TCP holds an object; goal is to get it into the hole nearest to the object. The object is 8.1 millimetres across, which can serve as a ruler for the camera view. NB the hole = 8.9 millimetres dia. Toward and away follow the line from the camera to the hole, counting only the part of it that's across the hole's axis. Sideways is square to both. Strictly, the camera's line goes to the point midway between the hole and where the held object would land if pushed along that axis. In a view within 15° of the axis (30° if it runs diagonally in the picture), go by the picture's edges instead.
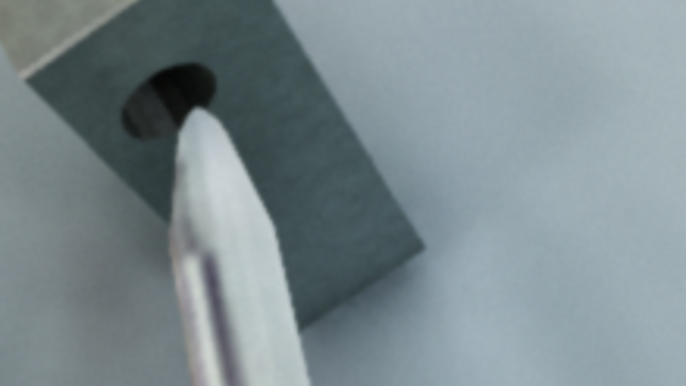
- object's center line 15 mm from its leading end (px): [224, 254]
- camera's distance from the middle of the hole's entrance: 11.8 cm
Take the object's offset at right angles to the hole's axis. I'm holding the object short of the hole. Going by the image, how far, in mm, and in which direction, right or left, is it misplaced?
1.6 mm, right
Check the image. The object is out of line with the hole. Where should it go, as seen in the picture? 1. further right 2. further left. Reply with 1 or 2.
2
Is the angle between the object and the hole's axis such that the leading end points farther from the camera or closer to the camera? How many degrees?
9° farther
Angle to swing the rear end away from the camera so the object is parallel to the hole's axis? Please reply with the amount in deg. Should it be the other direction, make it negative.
9
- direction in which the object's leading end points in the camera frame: [-0.10, -0.73, 0.67]
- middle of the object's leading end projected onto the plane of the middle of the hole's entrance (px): [186, 95]
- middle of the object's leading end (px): [197, 111]
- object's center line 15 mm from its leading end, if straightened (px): [282, 246]
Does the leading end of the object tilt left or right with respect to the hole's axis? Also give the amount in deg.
16° right
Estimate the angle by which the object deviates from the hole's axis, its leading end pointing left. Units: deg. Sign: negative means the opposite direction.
-16
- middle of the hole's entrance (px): [168, 102]
